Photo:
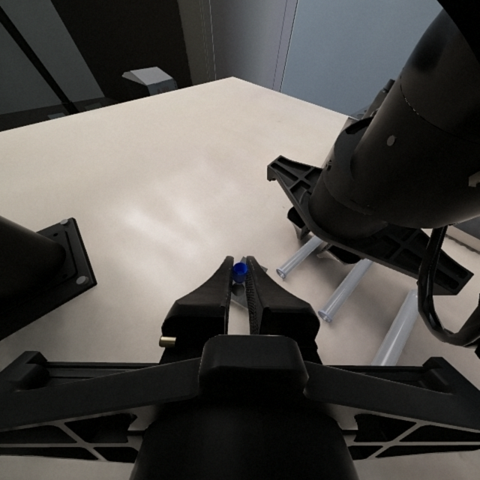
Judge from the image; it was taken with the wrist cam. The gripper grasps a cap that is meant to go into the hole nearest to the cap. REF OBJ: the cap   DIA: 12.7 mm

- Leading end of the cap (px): [239, 278]
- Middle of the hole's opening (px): [238, 289]
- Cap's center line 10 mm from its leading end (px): [239, 272]
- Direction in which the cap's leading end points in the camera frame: [-0.05, 0.71, 0.71]
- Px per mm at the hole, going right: 0.9

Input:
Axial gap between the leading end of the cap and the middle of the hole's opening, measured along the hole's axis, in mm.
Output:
Unclear when looking along the axis: roughly 28 to 45 mm. A look from the side would help.
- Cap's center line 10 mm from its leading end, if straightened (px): [239, 275]
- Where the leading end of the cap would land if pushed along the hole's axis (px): [238, 287]

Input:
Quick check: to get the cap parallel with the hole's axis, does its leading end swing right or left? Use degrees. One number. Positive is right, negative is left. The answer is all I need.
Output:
1

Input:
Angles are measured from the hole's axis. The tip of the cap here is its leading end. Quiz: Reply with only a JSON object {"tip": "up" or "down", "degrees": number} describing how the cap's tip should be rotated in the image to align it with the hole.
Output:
{"tip": "up", "degrees": 14}

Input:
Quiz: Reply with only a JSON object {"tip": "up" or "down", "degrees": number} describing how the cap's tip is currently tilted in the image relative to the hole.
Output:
{"tip": "down", "degrees": 14}
